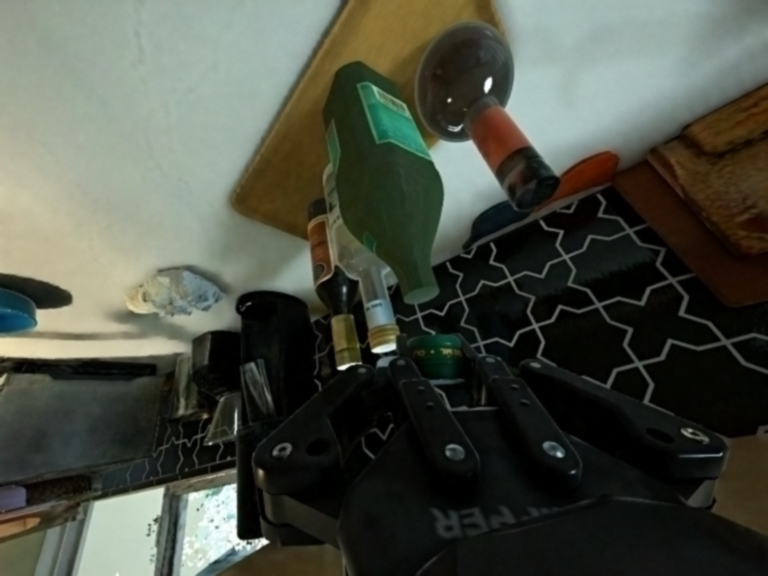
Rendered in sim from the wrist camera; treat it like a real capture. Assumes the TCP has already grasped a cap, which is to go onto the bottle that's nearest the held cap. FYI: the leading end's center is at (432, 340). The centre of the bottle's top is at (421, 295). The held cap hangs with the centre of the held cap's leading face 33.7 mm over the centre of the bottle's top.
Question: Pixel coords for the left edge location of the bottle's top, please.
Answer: (403, 301)

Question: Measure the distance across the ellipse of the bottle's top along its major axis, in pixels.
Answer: 38

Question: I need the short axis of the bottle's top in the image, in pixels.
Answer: 15

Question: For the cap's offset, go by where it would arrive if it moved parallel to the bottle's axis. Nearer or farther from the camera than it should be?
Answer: nearer

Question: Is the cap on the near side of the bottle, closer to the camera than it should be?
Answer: Yes

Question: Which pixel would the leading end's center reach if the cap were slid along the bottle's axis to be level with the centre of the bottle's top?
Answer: (416, 291)

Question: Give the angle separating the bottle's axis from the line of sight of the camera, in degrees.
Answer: 67

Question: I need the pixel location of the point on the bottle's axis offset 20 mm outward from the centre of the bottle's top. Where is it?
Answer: (430, 323)

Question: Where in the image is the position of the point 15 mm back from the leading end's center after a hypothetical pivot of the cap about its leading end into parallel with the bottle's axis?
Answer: (440, 366)

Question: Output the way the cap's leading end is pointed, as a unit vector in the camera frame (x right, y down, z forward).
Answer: [-0.02, -0.90, 0.43]

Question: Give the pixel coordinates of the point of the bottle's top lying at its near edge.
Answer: (419, 288)

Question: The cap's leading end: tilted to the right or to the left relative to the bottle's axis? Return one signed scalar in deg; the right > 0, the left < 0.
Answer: +11

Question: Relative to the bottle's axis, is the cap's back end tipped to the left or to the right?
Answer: Left

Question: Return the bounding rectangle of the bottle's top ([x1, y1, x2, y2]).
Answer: [403, 286, 439, 304]

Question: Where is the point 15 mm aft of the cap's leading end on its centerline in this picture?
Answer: (435, 367)
